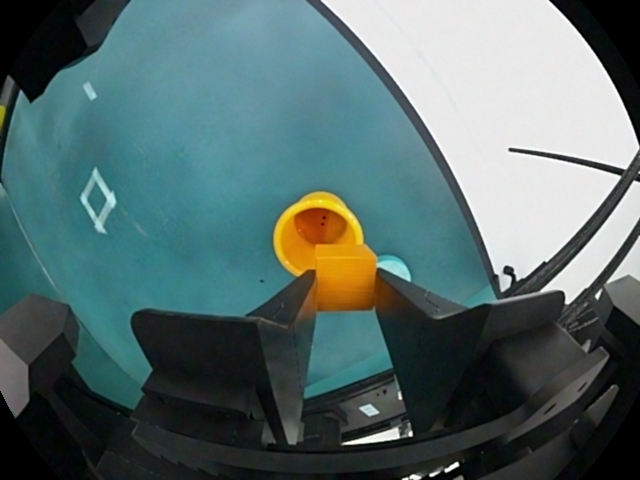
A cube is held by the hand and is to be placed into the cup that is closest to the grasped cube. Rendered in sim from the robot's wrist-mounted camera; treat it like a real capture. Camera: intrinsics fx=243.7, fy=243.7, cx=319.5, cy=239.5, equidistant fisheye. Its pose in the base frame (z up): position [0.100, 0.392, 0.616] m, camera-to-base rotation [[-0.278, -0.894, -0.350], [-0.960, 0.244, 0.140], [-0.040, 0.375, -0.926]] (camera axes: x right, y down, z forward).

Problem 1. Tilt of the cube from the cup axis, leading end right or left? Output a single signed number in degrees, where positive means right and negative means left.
-3
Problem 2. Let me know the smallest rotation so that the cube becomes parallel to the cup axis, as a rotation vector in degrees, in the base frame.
[-6, -10, 0]
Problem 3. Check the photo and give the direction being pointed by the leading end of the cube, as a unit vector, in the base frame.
[-0.17, 0.10, -0.98]
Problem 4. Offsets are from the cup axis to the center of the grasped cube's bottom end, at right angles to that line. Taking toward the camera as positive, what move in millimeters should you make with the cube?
-2.9 mm
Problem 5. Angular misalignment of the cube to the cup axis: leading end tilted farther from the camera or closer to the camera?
farther
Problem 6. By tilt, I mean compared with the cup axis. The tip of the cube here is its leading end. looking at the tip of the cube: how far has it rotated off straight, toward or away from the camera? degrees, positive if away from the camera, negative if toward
+11°
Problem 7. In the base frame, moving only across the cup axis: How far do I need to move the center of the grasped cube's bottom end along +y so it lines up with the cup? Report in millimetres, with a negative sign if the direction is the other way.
+13.9
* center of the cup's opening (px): [317, 244]
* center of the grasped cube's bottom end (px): [340, 267]
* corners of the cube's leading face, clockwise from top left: [315, 244], [365, 244], [363, 289], [316, 290]
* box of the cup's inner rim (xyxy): [280, 207, 355, 277]
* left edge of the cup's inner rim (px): [280, 243]
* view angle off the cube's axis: 18°
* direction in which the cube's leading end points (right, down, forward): [-0.01, -0.19, 0.98]
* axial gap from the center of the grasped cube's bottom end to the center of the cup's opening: 37.5 mm
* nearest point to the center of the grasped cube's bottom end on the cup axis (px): [314, 272]
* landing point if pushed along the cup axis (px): [338, 240]
